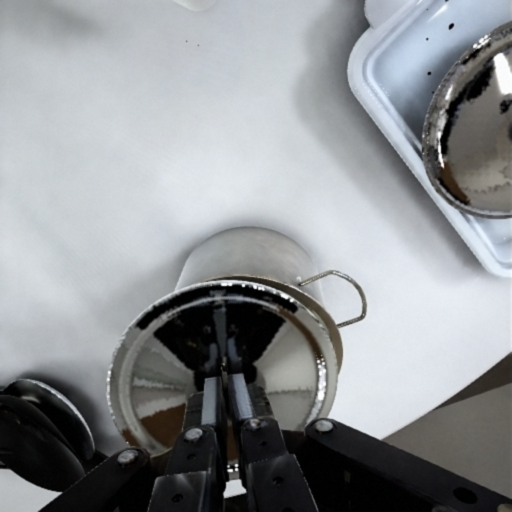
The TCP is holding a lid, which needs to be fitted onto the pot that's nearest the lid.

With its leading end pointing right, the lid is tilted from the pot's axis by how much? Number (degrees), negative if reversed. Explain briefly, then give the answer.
Leading end at (226, 386)
10 mm back along its center line: (227, 401)
If it were straight, that would be at (223, 405)
The difference has a component of 3.1 px right
At about 2.4 px/mm, that's 3.1 / 2.4 = 1.3 mm
Its rear end leans asin(1.3 / 10) = 7° that way, so its leading end points left
Answer: -7
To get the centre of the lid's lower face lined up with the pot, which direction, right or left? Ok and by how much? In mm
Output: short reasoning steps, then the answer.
Leading end at (226, 386), pot at (244, 359)
Gap along the axis ≈ 23.6 mm
Pushed straight on, it lands at (230, 349)
Its miss has a component of 14.7 px left
Scale that way ≈ 2.01 px/mm
Offset = 14.7 / 2.01 = 7.3 mm
Answer: Right, 7.3 mm
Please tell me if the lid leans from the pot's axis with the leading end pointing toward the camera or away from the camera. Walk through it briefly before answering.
If it were straight, the lid would be seen about 47° from end-on
It's seen about 35° from end-on
Its rear end leans 47 - 35 = 12° toward the camera, so its leading end points away from the camera
Answer: Away
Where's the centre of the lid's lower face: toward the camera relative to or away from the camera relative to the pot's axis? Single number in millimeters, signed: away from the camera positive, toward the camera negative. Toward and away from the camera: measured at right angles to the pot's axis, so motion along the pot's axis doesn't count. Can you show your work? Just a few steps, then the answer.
Leading end at (226, 386), pot at (244, 359)
Gap along the axis ≈ 23.6 mm
Pushed straight on, it lands at (230, 349)
Its miss has a component of 7.8 px toward the camera
Scale that way ≈ 1.53 px/mm
Offset = 7.8 / 1.53 = 5.1 mm
Answer: -5.1
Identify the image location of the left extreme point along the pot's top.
(146, 349)
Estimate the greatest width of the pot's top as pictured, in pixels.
195 px
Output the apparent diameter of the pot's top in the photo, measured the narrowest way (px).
148 px
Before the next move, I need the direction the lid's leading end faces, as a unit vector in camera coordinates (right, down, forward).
[-0.12, -0.28, 0.95]
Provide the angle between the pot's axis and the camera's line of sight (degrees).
43°
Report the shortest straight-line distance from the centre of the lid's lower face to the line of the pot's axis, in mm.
8.9 mm
